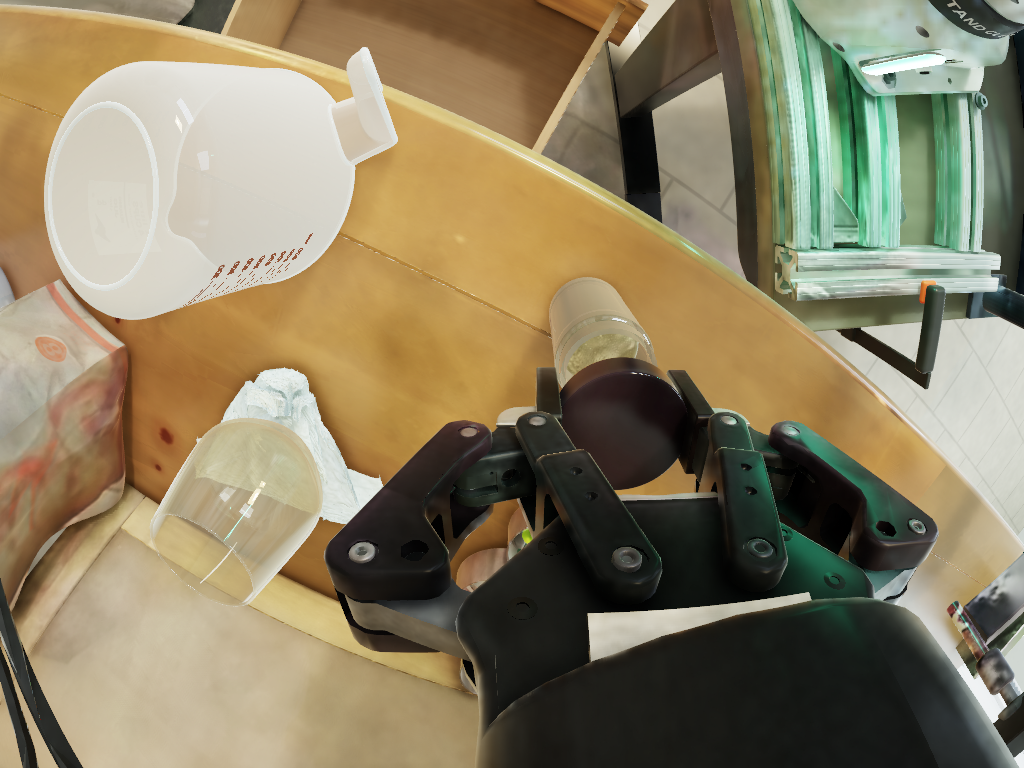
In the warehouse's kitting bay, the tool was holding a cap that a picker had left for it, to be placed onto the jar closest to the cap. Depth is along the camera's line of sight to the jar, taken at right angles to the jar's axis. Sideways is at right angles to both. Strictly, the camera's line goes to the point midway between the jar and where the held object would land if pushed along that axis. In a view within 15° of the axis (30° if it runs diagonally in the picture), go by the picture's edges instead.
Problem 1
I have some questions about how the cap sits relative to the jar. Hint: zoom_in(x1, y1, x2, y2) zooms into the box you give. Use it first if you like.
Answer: zoom_in(500, 270, 770, 540)
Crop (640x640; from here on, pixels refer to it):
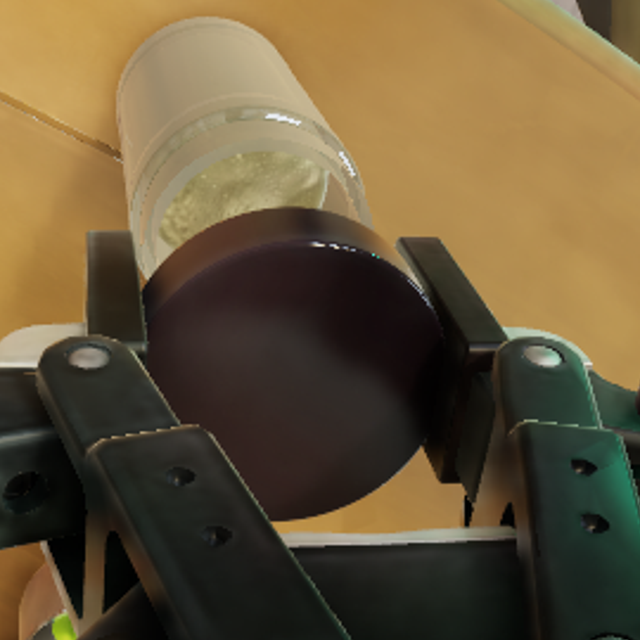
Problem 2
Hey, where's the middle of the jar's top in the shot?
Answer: (260, 250)
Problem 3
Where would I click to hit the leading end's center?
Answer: (278, 350)
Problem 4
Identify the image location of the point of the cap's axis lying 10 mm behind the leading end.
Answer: (289, 386)
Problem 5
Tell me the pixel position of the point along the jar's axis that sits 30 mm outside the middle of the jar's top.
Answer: (292, 338)
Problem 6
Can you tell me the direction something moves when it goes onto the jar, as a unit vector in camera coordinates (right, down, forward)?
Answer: [0.04, -0.42, 0.91]
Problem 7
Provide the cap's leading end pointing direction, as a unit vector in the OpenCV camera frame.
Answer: [0.04, -0.42, 0.91]
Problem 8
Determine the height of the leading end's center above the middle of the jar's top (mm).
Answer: 27.1 mm
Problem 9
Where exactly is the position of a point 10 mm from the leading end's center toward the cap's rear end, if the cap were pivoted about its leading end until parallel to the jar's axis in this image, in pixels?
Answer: (289, 386)
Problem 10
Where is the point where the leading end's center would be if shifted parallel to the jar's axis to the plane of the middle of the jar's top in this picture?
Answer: (251, 269)
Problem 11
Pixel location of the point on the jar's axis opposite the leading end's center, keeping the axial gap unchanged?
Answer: (288, 328)
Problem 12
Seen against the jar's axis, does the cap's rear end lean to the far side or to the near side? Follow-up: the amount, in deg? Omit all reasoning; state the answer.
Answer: far side, 0.1°
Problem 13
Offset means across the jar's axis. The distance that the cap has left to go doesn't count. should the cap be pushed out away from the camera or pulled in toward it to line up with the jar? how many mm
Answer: pulled in toward the camera, 2.7 mm
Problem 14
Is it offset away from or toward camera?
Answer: Away
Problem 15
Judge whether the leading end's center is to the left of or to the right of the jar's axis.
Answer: left
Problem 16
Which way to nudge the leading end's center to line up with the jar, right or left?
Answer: right
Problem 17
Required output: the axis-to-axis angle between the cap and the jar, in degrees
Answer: 0.2°
